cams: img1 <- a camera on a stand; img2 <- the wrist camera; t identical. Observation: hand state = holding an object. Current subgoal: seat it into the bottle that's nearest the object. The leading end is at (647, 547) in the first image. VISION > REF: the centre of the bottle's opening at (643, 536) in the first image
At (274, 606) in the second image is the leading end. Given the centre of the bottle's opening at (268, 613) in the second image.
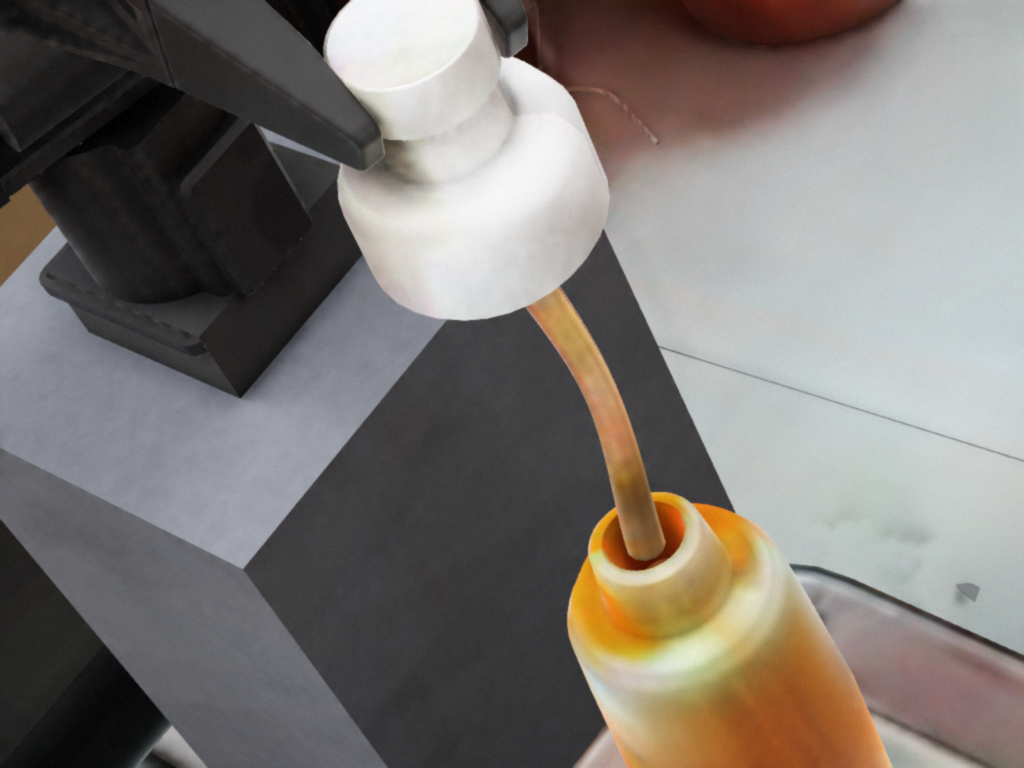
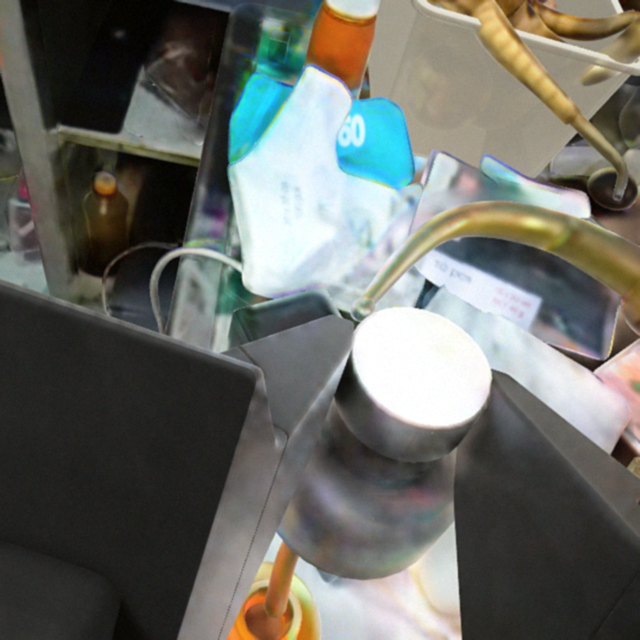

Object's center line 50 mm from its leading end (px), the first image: (571, 377)
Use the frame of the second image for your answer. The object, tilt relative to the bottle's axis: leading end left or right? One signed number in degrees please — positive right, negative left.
-0.5
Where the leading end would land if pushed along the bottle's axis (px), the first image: (647, 547)
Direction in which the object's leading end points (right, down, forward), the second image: [-0.22, 0.63, 0.75]
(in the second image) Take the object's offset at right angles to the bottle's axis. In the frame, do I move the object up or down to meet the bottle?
down
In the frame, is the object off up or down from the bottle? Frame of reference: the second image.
up
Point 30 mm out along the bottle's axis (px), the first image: (590, 432)
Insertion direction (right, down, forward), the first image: [0.33, 0.62, 0.71]
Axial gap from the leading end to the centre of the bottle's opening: 0 mm
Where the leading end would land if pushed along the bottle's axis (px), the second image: (274, 606)
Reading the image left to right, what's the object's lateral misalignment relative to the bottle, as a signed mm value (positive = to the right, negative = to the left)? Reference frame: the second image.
+2 mm
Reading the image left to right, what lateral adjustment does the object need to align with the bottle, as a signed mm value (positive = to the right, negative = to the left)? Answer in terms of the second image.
-2 mm
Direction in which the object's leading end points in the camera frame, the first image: [0.28, 0.59, 0.76]
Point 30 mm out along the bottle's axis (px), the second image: (285, 590)
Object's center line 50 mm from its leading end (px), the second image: (308, 546)
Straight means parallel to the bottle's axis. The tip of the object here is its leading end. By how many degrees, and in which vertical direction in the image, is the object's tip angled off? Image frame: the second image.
4.4° down
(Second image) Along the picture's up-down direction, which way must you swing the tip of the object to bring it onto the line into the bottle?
Upward
